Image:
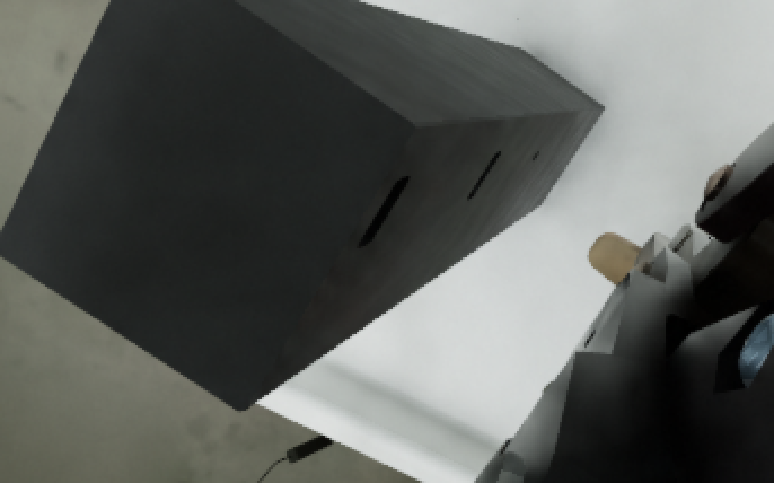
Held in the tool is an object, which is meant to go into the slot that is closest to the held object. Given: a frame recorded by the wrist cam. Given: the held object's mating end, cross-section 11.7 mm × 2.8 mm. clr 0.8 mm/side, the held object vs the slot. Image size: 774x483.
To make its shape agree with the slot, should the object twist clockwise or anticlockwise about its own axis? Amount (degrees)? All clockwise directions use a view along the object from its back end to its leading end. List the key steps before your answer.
Across its leading end, its midline runs from (583, 256) to (603, 229)
Matched to the slot, that would run from (582, 257) to (604, 227)
So it's rolled about 13° anticlockwise
Final answer: Clockwise, 13°
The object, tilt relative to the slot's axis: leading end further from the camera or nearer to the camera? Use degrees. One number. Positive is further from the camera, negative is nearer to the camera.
-1
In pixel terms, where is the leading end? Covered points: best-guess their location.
(593, 242)
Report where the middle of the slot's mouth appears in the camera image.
(483, 175)
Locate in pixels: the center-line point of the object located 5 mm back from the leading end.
(612, 256)
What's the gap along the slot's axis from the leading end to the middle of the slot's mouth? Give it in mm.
28.5 mm
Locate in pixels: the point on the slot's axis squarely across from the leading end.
(589, 248)
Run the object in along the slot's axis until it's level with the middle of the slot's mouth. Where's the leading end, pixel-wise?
(486, 169)
